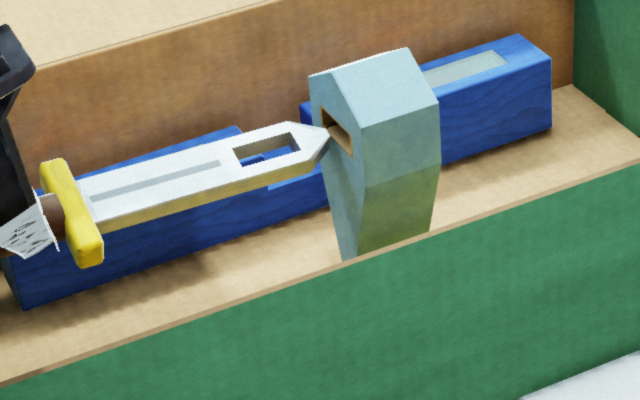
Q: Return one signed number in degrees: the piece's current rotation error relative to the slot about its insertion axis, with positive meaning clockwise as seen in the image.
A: 18
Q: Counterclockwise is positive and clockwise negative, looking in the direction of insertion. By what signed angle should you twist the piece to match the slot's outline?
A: +18°
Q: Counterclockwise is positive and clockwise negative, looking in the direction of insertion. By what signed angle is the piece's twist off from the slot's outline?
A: -18°
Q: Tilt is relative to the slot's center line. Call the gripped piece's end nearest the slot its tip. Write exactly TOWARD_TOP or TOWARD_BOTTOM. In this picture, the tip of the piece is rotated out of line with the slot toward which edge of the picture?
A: TOWARD_BOTTOM
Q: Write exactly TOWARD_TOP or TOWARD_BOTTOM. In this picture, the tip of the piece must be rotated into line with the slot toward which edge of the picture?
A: TOWARD_TOP
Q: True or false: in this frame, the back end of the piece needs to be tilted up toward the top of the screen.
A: False
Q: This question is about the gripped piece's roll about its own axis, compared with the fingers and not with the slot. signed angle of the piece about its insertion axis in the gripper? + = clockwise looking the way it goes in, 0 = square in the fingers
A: +18°
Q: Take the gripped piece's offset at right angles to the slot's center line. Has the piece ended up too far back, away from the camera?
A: Yes
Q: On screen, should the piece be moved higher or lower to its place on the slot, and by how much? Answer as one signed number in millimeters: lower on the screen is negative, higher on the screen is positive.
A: +1.4 mm
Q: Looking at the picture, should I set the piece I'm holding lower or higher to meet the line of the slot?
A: higher
